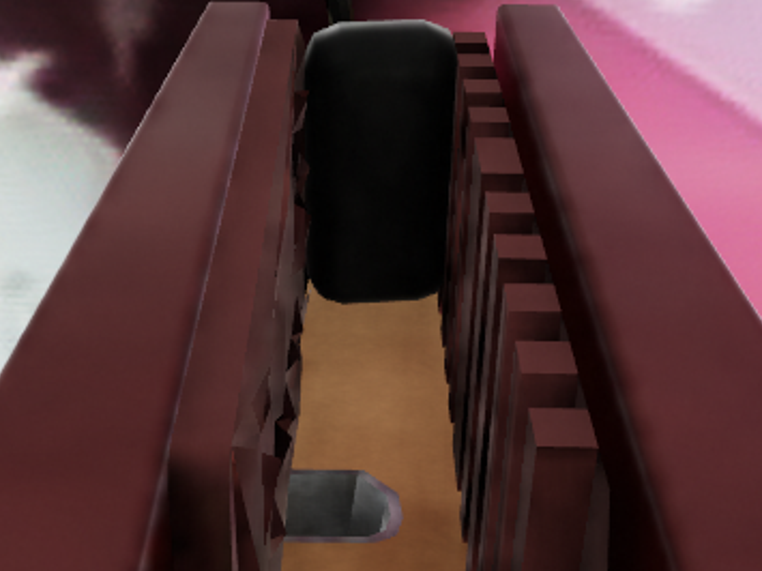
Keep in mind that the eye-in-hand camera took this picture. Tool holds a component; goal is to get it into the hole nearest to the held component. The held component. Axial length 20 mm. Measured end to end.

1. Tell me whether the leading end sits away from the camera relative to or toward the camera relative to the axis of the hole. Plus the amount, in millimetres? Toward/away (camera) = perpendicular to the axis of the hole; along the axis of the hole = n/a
Away, 0.3 mm
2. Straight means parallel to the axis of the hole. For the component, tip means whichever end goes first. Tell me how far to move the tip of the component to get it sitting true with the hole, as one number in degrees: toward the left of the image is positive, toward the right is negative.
5.9°
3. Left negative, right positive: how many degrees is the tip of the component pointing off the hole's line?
5.9°
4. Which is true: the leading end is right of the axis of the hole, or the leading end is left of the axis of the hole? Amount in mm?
Right, 1.7 mm
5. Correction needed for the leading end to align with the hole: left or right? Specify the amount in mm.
Left, 1.7 mm
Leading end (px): (376, 291)
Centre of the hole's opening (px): (322, 504)
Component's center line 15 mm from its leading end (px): (382, 97)
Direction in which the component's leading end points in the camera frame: [0.00, 0.85, 0.52]
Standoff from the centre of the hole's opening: 20.9 mm
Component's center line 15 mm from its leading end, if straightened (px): (406, 98)
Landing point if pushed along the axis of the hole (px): (343, 505)
